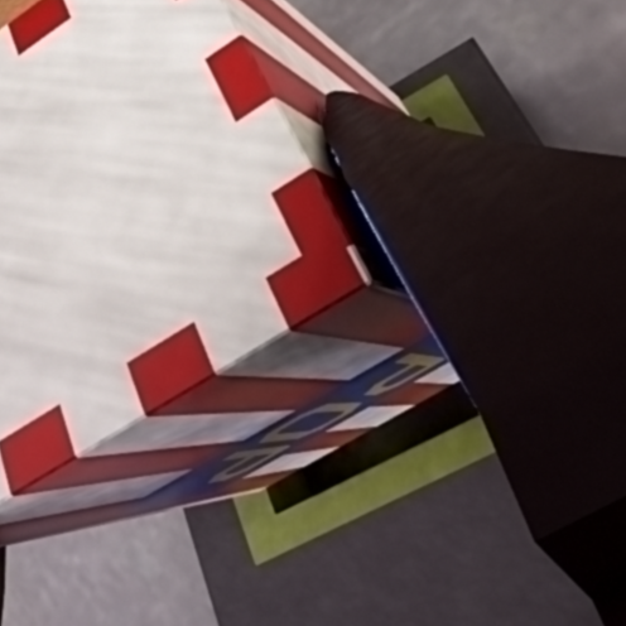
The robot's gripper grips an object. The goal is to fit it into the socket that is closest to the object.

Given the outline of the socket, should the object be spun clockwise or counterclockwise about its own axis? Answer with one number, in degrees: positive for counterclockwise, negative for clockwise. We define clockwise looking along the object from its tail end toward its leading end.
-2
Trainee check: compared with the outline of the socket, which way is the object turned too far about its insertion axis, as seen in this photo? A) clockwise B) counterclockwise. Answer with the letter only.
B
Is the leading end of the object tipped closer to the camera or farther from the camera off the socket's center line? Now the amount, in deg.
farther, 1°
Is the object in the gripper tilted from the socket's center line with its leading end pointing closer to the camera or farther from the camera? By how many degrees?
farther, 1°
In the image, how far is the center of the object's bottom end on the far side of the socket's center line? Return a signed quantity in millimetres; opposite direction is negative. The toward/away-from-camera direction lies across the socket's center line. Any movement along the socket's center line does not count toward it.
4
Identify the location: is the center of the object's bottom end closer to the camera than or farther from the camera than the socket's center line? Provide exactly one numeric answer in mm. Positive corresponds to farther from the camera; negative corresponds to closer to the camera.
4
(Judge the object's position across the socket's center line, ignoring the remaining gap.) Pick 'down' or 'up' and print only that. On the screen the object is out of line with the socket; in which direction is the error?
up
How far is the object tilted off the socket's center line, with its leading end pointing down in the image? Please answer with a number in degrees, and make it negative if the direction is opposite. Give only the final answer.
-1
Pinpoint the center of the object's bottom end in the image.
(331, 285)
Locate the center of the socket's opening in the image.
(356, 307)
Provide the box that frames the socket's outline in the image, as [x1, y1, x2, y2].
[184, 116, 577, 515]
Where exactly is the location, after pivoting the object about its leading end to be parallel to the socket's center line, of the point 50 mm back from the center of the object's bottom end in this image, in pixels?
(222, 251)
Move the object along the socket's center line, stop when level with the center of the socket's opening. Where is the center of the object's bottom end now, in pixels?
(342, 289)
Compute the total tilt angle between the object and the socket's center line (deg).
2°
